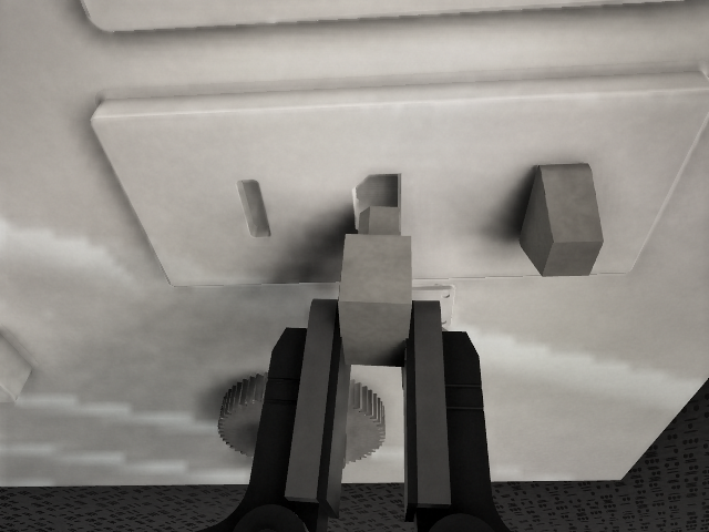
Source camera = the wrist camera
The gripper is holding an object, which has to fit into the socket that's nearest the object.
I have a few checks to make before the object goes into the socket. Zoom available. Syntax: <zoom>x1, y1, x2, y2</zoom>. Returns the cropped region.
<zoom>240, 90, 500, 350</zoom>
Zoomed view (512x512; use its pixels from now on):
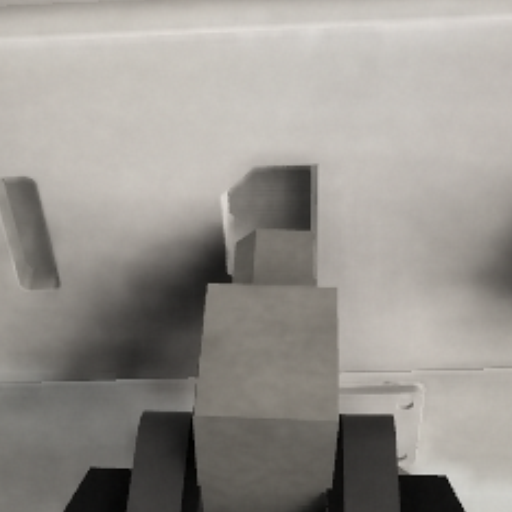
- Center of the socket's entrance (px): (270,234)
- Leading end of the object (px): (273,285)
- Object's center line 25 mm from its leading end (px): (264,478)
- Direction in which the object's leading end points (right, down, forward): [0.06, -0.76, 0.65]
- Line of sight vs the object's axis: 46°
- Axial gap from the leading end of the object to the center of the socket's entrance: 0.6 cm
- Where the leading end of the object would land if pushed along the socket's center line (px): (272,249)
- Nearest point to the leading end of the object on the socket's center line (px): (271,270)
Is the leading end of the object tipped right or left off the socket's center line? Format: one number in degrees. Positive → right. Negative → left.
3
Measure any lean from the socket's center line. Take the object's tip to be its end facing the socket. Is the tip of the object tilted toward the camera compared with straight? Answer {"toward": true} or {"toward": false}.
{"toward": true}
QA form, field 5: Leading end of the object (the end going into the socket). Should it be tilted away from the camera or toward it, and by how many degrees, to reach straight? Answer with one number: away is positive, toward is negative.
2°
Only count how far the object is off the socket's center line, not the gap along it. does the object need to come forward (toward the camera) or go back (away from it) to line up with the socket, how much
forward, 2 mm
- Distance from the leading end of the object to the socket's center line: 0.2 cm
